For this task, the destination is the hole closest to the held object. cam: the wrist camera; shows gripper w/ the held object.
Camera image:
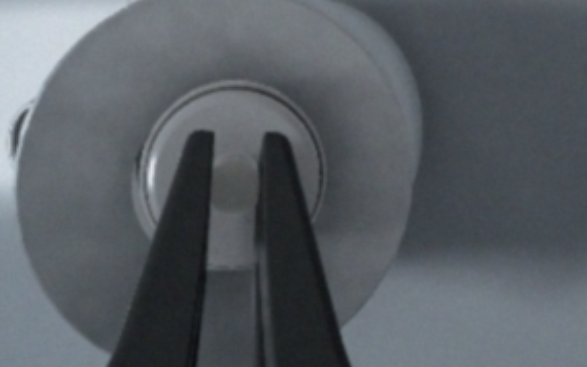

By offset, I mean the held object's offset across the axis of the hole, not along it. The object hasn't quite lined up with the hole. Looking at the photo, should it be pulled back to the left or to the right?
It should be pulled back to the left.
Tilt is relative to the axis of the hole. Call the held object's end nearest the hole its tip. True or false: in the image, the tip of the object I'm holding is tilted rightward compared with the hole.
True
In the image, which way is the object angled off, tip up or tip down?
Tip down
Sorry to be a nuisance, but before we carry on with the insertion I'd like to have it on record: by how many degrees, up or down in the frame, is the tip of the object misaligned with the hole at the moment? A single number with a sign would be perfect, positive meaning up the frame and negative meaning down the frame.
-5°
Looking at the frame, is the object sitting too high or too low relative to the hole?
Too high
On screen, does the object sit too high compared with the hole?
Yes
